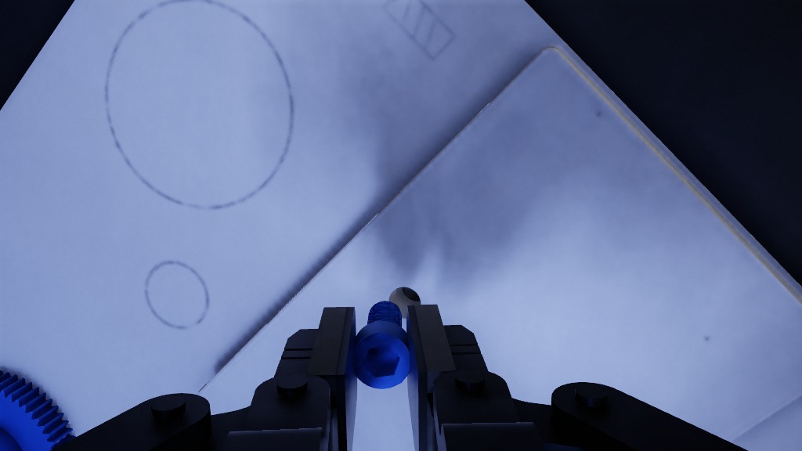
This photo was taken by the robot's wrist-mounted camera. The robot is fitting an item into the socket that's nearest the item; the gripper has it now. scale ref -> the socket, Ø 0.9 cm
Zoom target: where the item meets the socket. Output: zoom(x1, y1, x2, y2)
zoom(320, 260, 450, 390)
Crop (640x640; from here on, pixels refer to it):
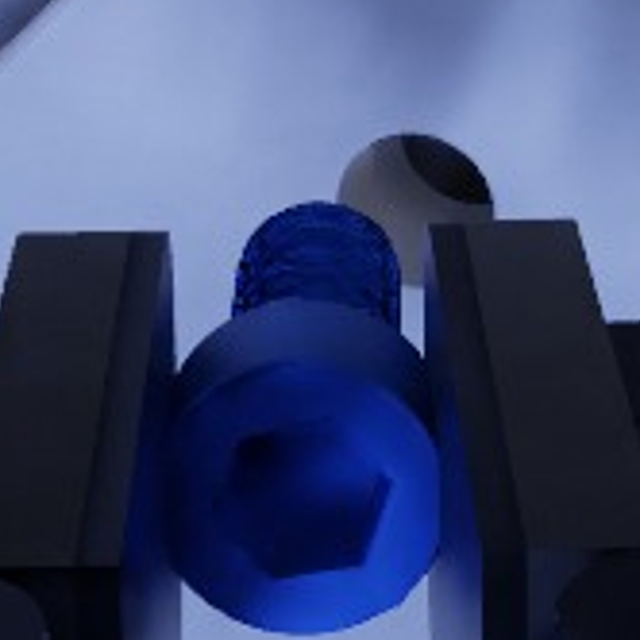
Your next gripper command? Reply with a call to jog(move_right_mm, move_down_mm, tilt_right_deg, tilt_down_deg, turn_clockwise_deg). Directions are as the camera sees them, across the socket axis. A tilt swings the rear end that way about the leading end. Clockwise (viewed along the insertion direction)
jog(0.5, 2.9, -14, 1, 0)
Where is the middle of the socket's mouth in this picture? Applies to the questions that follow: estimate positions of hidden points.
(414, 211)
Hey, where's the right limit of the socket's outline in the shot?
(493, 218)
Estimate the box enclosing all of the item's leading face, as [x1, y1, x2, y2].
[237, 198, 400, 351]
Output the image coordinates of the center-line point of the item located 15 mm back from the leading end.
(308, 387)
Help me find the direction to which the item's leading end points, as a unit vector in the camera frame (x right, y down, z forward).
[0.01, -0.22, 0.97]
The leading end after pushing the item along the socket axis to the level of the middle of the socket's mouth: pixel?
(407, 161)
